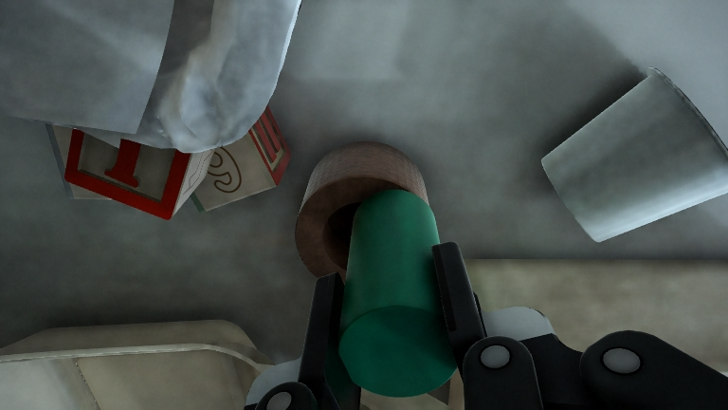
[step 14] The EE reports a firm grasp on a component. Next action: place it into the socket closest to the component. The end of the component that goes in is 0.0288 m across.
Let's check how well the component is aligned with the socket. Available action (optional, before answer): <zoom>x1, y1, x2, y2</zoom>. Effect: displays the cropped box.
<zoom>280, 150, 540, 410</zoom>
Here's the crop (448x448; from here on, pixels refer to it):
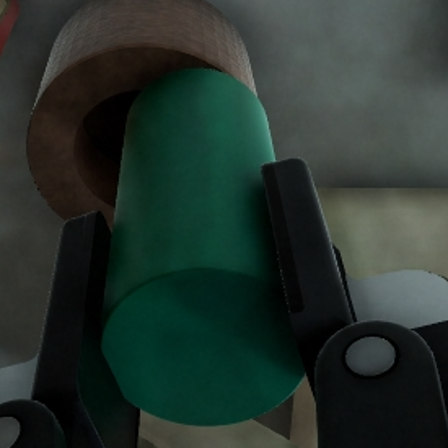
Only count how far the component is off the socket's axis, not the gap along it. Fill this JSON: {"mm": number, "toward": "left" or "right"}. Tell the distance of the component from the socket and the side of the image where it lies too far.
{"mm": 10.4, "toward": "right"}
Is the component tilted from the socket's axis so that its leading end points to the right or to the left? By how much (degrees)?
0°
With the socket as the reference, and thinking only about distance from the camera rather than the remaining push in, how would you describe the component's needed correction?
Further from the camera
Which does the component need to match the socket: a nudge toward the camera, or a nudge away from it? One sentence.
It needs a nudge away from the camera.
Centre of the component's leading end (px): (196, 131)
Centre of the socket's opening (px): (145, 155)
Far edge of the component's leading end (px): (196, 191)
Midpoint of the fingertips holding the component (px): (197, 233)
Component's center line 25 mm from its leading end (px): (200, 203)
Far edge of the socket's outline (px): (147, 215)
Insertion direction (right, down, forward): [0.02, -0.46, 0.89]
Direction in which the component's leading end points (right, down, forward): [0.03, -0.46, 0.89]
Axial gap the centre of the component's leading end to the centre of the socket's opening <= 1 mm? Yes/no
Yes
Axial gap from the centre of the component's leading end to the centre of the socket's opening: 0.4 mm
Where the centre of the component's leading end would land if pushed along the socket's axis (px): (196, 130)
